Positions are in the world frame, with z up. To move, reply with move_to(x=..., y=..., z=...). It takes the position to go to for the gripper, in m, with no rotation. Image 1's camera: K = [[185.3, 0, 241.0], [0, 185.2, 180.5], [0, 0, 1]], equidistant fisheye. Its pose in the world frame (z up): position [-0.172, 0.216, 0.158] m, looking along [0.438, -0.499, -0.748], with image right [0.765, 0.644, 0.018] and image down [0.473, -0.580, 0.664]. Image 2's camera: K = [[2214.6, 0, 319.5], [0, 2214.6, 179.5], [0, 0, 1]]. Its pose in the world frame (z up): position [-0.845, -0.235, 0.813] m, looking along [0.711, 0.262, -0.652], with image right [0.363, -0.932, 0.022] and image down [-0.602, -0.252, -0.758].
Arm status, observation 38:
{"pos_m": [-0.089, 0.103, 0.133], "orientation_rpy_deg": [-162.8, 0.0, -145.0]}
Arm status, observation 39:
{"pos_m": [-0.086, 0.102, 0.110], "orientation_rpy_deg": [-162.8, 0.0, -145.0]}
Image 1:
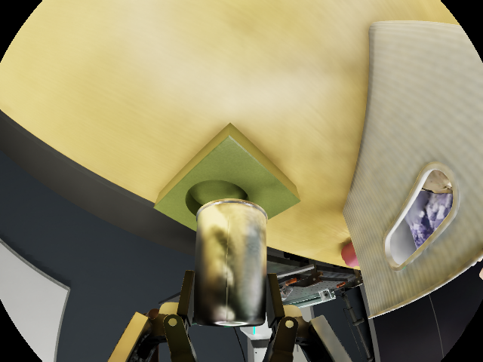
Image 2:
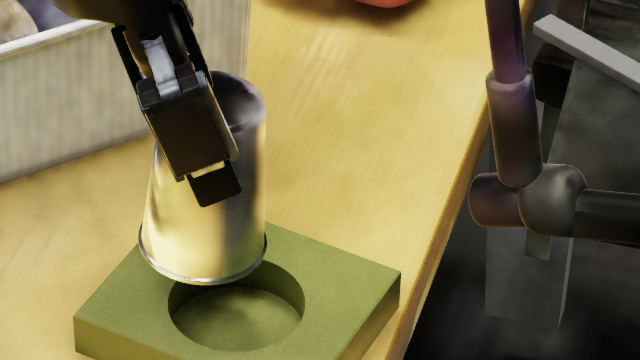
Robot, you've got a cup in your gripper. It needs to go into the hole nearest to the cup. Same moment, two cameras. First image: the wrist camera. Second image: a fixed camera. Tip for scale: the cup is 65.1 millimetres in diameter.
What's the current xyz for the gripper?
[-0.086, 0.102, 0.110]
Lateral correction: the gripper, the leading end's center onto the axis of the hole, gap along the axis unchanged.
move_to(x=-0.091, y=0.081, z=0.110)
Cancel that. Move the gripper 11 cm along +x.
move_to(x=0.024, y=0.102, z=0.110)
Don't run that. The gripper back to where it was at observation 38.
move_to(x=-0.089, y=0.103, z=0.133)
